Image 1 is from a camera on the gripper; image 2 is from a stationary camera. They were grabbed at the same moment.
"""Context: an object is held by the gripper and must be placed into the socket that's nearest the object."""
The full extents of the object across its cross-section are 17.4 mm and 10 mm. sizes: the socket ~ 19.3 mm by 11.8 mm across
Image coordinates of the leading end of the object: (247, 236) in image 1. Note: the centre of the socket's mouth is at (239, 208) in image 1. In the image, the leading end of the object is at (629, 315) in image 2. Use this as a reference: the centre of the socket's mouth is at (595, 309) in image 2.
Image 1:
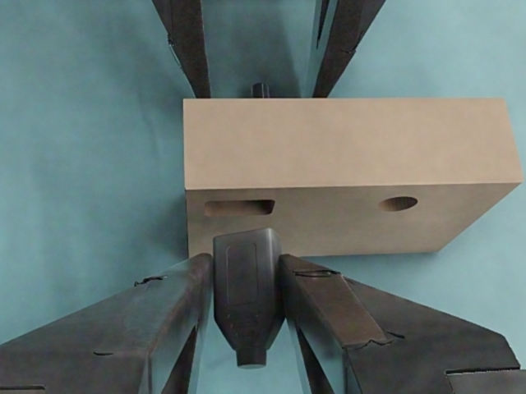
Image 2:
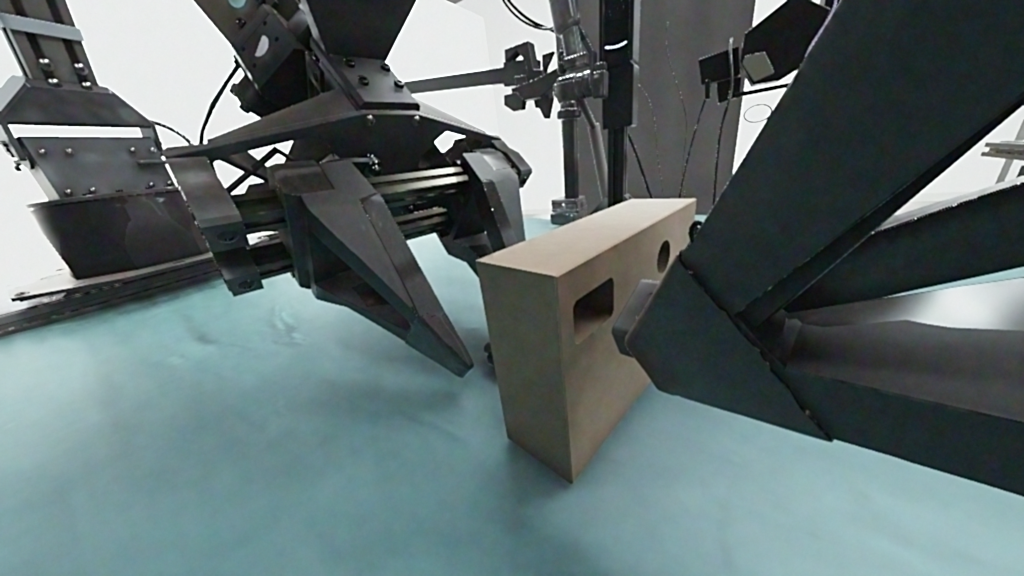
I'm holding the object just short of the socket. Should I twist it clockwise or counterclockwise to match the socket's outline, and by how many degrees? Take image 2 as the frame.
Clockwise, 24.6 degrees.
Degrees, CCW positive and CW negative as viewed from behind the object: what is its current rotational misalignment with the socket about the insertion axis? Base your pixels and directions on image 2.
24.6°
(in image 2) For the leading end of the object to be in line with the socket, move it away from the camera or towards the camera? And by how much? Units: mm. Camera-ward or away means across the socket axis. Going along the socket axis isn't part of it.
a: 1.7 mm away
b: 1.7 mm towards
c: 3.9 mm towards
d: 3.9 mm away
b
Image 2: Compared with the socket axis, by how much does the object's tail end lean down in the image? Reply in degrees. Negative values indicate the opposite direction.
-1.5
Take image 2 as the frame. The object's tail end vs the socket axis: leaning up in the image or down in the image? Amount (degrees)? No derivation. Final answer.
1.5° up
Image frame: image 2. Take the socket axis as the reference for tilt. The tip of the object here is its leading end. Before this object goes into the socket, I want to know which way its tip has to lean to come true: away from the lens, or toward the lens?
Toward the lens
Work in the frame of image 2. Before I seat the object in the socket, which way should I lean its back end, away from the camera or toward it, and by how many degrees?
Away from the camera, by 2.5 degrees.
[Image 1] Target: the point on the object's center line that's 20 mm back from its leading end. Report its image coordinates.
(249, 307)
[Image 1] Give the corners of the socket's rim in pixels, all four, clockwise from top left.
(204, 201), (276, 199), (271, 214), (204, 216)
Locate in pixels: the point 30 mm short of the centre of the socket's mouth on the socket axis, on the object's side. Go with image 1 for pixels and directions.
(245, 315)
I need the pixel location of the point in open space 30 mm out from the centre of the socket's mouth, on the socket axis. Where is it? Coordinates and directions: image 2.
(736, 345)
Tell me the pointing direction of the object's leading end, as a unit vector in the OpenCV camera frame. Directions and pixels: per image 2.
[-0.69, -0.15, 0.71]
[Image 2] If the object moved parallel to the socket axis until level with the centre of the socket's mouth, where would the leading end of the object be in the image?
(598, 307)
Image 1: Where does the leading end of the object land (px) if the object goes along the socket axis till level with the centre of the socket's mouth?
(245, 208)
